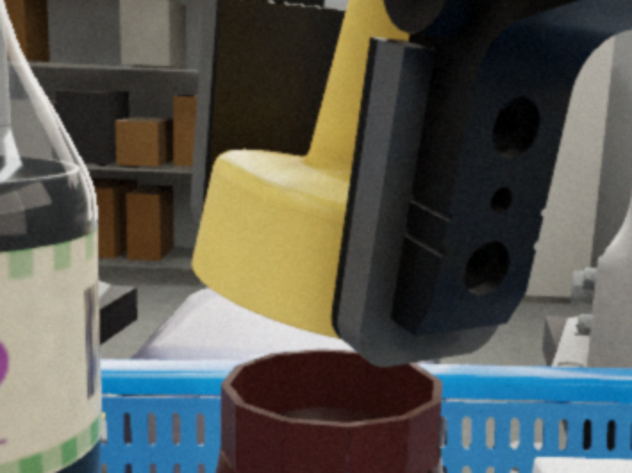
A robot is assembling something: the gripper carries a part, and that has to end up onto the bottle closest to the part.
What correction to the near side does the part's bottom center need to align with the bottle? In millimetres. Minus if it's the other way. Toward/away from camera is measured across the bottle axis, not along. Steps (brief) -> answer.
Bottom at [326, 293], bottle at [333, 382]
Gap along the axis ≈ 14.9 mm
Pushed straight on, it lands at [323, 387]
Its miss has a component of 5.2 px to the near side
Scale that way ≈ 2.25 px/mm
Offset = 5.2 / 2.25 = 2.3 mm
Answer: -2.3
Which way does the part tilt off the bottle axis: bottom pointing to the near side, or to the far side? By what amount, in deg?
Far side, 2°
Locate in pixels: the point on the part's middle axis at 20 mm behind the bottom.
[361, 163]
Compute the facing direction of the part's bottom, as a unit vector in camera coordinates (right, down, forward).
[-0.26, 0.93, 0.25]
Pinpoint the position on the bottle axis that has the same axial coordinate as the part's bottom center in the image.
[336, 290]
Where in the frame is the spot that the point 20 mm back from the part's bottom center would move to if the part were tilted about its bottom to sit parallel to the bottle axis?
[330, 158]
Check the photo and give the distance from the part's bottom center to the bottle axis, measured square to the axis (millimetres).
2.8 mm
